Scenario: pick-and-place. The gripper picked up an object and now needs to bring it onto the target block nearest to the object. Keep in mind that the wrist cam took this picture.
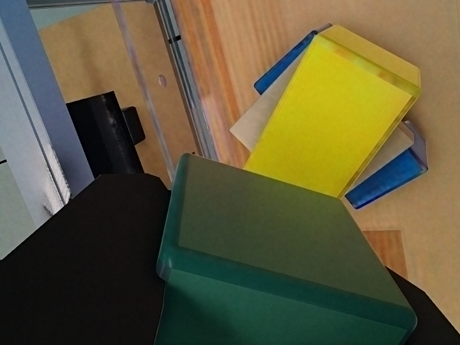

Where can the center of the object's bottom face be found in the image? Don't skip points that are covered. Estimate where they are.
x=237, y=241
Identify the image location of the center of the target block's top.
x=304, y=160
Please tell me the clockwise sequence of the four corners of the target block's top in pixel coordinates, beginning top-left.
x=315, y=32, x=423, y=91, x=296, y=260, x=219, y=210
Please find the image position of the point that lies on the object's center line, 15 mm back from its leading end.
x=243, y=297
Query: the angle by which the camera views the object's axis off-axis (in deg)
33.4
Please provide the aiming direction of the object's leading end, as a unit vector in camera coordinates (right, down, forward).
[-0.02, -0.37, 0.93]
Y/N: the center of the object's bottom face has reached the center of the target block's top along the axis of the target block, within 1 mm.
No
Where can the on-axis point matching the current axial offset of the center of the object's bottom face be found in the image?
x=252, y=247
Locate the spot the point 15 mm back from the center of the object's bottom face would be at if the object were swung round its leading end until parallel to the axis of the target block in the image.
x=201, y=295
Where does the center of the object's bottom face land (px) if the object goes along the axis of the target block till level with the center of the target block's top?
x=294, y=157
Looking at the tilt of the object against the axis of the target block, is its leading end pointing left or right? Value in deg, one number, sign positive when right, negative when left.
-24.7
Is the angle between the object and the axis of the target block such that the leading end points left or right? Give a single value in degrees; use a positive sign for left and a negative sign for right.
24.7
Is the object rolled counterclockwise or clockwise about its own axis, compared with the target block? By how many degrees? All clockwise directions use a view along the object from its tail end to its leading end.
6.4 degrees counterclockwise
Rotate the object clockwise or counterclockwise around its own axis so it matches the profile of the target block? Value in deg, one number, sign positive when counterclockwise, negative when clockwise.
-6.4
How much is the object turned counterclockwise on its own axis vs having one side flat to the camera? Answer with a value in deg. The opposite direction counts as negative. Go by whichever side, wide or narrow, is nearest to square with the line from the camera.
-24.4
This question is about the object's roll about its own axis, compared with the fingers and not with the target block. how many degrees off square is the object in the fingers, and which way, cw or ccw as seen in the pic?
2.9° ccw
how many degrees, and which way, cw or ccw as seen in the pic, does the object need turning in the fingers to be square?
2.9° cw
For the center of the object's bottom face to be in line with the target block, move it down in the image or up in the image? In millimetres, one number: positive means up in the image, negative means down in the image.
-0.4
